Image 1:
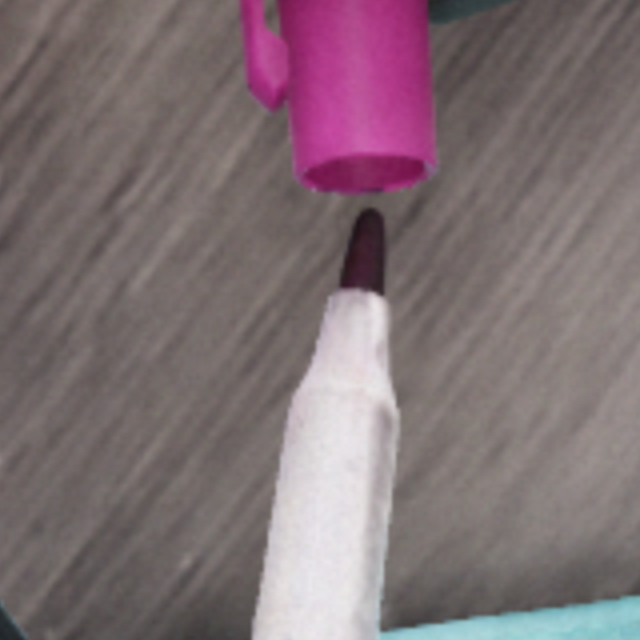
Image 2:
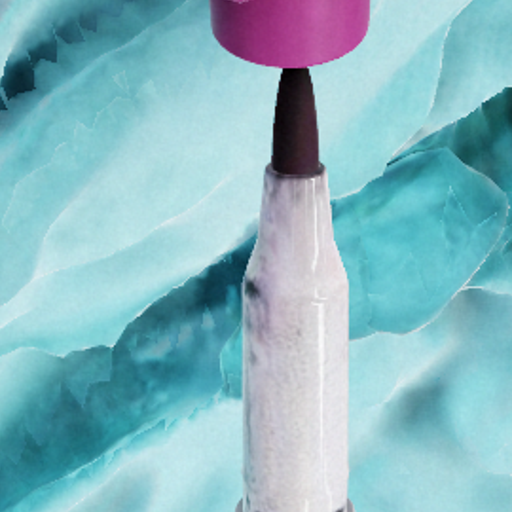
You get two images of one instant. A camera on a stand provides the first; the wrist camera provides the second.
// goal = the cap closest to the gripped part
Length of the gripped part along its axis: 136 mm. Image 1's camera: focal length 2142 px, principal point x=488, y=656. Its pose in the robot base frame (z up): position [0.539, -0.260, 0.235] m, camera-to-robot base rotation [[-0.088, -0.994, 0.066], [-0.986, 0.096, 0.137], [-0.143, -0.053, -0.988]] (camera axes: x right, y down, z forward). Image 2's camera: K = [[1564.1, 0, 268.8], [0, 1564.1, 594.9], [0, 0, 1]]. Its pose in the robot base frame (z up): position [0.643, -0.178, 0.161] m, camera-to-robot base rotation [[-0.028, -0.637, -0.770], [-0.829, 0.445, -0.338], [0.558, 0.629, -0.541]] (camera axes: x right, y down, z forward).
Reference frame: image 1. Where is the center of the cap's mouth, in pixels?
x=365, y=175
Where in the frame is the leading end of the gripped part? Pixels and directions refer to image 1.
x=371, y=209
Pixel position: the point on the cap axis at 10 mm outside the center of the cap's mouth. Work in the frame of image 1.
x=376, y=307
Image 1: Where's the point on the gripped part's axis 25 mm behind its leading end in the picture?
x=329, y=527
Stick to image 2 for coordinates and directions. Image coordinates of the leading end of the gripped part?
x=295, y=62
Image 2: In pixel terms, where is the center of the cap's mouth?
x=289, y=26
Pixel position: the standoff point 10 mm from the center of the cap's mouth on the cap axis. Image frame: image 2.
x=290, y=151
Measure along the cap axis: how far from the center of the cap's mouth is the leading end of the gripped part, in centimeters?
0.27 cm
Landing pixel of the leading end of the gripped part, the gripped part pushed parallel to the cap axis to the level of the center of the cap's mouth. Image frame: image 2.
x=295, y=26
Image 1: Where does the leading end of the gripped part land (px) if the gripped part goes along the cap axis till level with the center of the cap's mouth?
x=369, y=173
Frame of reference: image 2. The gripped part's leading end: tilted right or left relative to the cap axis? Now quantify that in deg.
0°
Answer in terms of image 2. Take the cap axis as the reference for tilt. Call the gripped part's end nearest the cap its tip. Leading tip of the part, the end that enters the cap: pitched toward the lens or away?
Away
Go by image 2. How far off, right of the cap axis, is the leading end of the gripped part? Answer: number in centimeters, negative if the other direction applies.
0.04
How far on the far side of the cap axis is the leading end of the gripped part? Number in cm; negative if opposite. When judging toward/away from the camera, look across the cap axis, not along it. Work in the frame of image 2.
-0.01
